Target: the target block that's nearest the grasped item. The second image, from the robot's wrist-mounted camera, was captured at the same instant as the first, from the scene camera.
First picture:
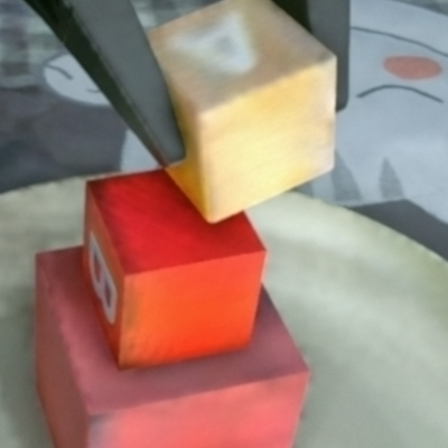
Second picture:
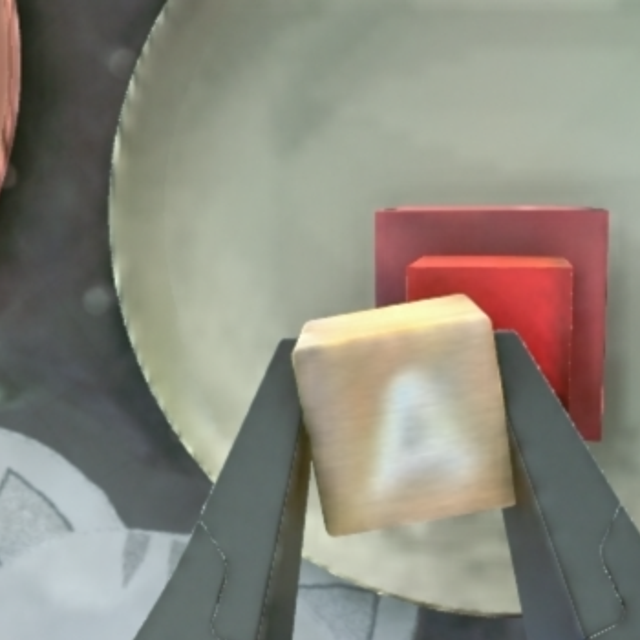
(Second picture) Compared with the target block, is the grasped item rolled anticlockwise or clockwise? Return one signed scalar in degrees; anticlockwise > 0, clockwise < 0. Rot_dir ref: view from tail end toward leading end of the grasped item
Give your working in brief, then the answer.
Across its leading end, its midline runs from x=318, y=400 to x=479, y=372
Matched to the target block, that would run from x=316, y=387 to x=480, y=385
So it's rolled about 9° anticlockwise
Answer: 9

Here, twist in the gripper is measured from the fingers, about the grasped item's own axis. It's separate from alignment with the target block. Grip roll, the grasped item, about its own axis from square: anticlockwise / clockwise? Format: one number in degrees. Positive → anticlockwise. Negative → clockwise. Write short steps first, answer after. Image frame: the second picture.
Across its leading end, its midline runs from x=318, y=400 to x=479, y=372
Square in the fingers, that would run from x=316, y=389 to x=480, y=383
So it's rolled about 8° anticlockwise
Answer: 8

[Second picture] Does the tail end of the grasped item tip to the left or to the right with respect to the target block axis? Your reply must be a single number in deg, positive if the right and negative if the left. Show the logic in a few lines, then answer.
Leading end at x=398, y=386
20 mm back along its center line: x=404, y=414
If it were straight, that would be at x=382, y=414
The difference has a component of 21.4 px to the right
At about 6.39 px/mm, that's 21.4 / 6.39 = 3.3 mm
Its tail end leans asin(3.3 / 20) = 9° that way, so its leading end points to the left
Answer: 9

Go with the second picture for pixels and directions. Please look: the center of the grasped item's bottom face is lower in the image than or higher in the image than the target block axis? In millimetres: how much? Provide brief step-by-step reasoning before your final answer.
Leading end at x=398, y=386, target block at x=487, y=348
Gap along the axis ≈ 7.3 mm
Pushed straight on, it lands at x=403, y=377
Its miss has a component of 31.8 px toward the bottom of the picture
Scale that way ≈ 5.33 px/mm
Offset = 31.8 / 5.33 = 6.0 mm
Answer: Lower, 6.0 mm

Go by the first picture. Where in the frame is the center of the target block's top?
x=173, y=214

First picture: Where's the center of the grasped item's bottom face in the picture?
x=236, y=158

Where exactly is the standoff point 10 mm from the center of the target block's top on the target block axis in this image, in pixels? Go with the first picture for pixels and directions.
x=176, y=177

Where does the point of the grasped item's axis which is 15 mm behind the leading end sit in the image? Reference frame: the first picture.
x=233, y=102

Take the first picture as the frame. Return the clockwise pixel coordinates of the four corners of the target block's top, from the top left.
x=84, y=180, x=216, y=158, x=268, y=250, x=124, y=276

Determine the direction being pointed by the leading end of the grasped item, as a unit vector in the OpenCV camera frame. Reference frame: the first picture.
[0.17, 0.69, 0.70]

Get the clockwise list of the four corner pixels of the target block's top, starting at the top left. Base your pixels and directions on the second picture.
x=405, y=265, x=573, y=266, x=569, y=430, x=405, y=425

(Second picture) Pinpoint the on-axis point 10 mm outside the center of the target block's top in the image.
x=486, y=358

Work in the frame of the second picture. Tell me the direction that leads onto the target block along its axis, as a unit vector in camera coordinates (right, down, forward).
[0.14, -0.16, 0.98]

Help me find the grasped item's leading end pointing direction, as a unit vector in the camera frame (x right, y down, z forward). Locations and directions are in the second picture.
[-0.03, -0.15, 0.99]

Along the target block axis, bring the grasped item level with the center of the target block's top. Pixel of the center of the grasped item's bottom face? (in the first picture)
x=232, y=184
